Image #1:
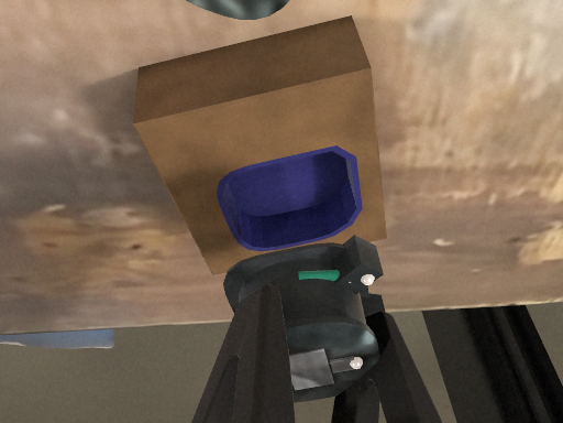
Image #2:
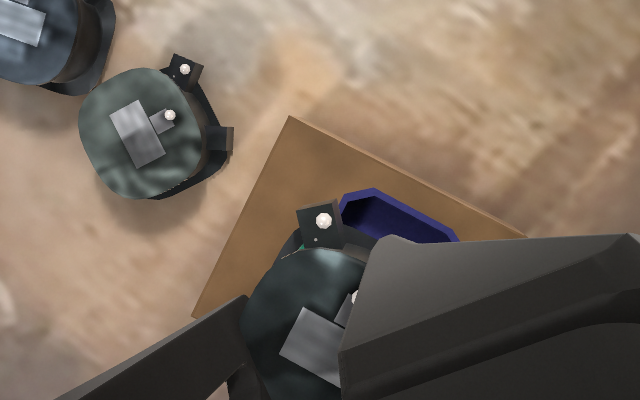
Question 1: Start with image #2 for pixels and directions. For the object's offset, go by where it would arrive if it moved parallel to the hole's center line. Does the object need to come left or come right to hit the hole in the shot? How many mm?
Right, 7.2 mm
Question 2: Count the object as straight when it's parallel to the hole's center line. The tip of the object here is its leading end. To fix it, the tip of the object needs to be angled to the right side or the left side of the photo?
It needs to be angled to the left side.
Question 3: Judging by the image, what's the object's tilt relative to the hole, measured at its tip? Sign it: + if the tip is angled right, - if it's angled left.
3°
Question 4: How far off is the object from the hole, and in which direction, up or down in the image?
3.9 mm up
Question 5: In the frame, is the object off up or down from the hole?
up
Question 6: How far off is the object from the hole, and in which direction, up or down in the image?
3.9 mm up
